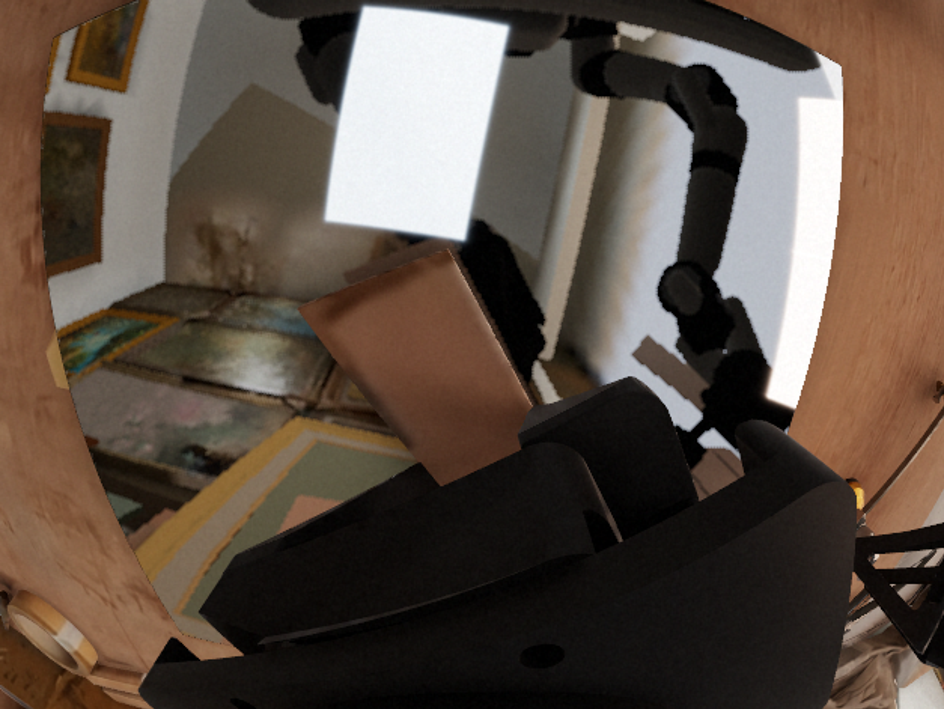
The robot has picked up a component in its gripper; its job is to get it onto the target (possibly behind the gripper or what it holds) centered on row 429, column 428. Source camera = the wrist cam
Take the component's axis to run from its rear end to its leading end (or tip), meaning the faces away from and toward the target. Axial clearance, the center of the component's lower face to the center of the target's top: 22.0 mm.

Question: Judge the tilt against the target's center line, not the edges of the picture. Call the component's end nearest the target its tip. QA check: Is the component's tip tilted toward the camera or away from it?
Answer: The tip is tilted 5° toward the camera.

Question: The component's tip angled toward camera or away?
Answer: toward

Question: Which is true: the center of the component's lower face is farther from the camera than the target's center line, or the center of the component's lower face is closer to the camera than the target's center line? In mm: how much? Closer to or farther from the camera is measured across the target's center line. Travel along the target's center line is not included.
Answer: Closer, 10 mm

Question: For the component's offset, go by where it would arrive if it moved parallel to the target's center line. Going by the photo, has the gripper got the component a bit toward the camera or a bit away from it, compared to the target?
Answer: A bit toward the camera, 10 mm.
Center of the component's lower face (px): x=472, y=434
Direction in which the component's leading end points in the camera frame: [-0.09, -0.43, 0.90]
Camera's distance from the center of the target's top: 16.0 cm
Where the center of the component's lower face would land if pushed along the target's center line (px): x=467, y=403
